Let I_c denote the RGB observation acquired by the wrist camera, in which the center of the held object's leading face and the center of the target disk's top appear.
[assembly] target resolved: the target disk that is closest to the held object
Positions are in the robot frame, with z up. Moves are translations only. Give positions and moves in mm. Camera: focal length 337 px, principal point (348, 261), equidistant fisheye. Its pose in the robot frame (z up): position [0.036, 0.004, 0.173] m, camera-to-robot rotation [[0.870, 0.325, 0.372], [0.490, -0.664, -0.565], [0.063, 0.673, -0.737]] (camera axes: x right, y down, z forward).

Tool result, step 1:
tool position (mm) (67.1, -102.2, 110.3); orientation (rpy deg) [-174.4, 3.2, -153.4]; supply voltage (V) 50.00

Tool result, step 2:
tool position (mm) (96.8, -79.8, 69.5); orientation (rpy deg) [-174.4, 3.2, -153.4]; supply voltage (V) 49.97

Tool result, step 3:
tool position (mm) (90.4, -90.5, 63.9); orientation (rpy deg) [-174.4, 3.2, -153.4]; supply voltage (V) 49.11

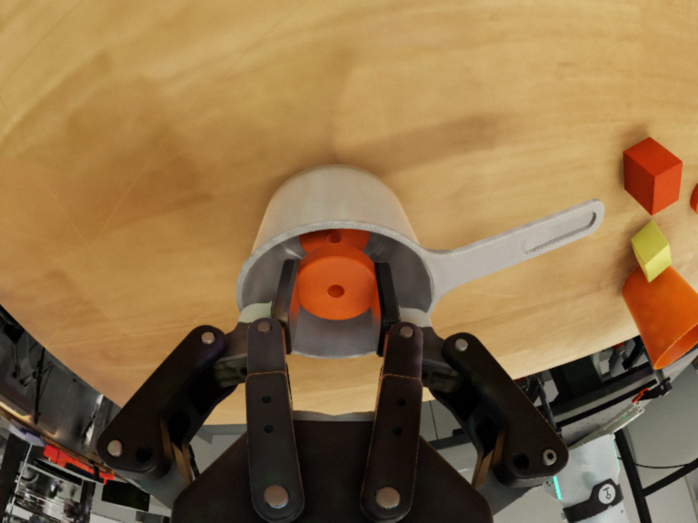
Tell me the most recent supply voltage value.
49.11 V

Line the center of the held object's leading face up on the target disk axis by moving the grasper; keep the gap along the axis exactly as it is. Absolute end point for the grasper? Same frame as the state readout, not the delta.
(90.2, -90.4, 63.9)

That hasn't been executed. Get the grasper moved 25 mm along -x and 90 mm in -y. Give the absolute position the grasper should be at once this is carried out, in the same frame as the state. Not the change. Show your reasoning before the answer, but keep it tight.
Now at (90.4, -90.5, 63.9)
Move by (-25.0, -90.0, 0.0)
x: 90.4 - 25.0 = 65.4
y: -90.5 - 90.0 = -180.5
z: 63.9 + 0.0 = 63.9
Final answer: (65.4, -180.5, 63.9)
